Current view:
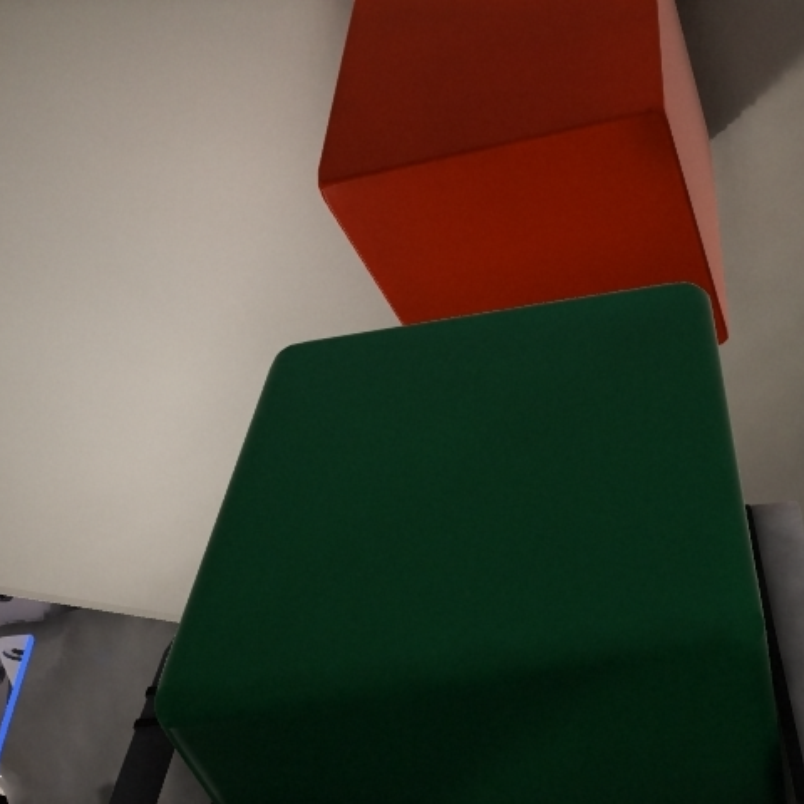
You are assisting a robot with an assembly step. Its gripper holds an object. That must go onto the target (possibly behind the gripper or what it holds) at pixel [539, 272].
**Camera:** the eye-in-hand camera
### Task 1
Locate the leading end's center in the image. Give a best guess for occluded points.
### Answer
[533, 471]
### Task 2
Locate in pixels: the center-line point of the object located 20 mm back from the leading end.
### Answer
[529, 592]
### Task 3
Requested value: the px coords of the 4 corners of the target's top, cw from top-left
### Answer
[310, 184], [665, 105], [732, 346], [444, 398]
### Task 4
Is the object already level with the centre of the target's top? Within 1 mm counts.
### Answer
No
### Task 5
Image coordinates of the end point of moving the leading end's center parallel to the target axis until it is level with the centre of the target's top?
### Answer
[541, 255]
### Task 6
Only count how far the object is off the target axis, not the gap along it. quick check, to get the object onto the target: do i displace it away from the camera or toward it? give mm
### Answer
away from the camera, 3.7 mm
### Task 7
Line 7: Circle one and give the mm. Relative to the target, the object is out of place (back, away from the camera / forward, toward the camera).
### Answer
Forward, toward the camera, 3.7 mm
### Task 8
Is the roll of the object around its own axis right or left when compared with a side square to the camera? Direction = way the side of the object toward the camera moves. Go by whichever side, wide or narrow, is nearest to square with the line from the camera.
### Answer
Left
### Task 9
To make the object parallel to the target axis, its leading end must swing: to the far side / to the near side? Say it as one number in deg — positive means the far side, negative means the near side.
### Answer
-13.8
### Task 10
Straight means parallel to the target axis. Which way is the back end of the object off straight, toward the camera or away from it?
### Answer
Toward the camera, by 13.8°.
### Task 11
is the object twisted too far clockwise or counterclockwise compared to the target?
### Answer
clockwise
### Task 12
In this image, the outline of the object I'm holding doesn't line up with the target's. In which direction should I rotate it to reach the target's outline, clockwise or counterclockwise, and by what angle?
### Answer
Counterclockwise, 5.7°.
